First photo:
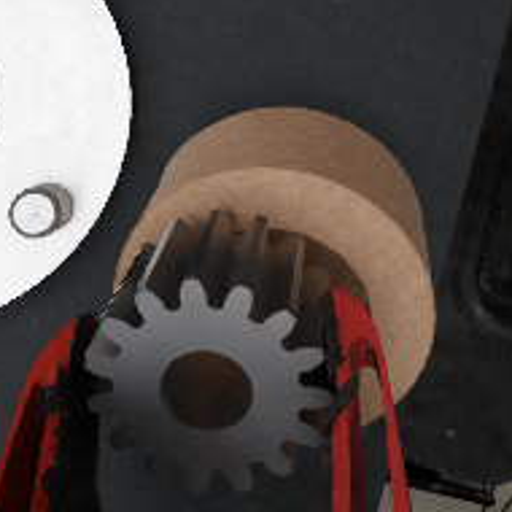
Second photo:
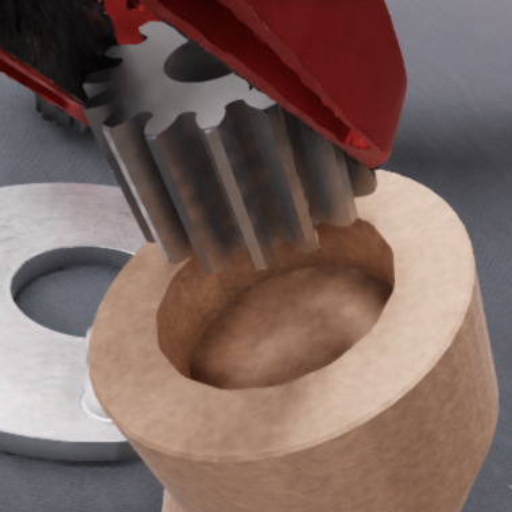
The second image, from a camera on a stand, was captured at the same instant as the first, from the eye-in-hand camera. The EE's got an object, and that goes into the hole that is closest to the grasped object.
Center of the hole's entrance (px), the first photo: (270, 316)
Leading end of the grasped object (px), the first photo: (229, 305)
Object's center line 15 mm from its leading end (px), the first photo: (217, 352)
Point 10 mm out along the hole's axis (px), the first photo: (265, 346)
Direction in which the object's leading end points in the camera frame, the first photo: [0.08, -0.27, 0.96]
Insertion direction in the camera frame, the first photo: [0.10, -0.32, 0.94]
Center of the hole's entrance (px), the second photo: (273, 291)
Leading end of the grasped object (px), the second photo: (259, 192)
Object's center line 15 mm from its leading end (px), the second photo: (233, 116)
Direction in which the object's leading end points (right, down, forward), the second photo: [0.19, 0.64, 0.74]
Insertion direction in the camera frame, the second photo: [0.24, 0.61, 0.75]
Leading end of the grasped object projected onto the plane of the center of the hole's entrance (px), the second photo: (280, 242)
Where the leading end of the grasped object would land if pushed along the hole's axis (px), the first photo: (239, 272)

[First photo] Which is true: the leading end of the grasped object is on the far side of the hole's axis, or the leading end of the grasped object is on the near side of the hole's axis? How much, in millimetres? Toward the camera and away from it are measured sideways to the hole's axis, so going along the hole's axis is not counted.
9.0 mm to the near side

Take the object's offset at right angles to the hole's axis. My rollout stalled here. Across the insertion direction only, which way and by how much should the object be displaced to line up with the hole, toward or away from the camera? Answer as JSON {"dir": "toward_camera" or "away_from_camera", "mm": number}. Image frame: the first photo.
{"dir": "away_from_camera", "mm": 9.0}

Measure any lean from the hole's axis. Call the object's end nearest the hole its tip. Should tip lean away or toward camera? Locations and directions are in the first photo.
toward

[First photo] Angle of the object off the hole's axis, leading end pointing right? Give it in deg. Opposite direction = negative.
-1

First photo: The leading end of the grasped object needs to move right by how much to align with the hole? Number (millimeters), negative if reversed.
8.9

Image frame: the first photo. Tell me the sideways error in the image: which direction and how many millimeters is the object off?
Left, 8.9 mm
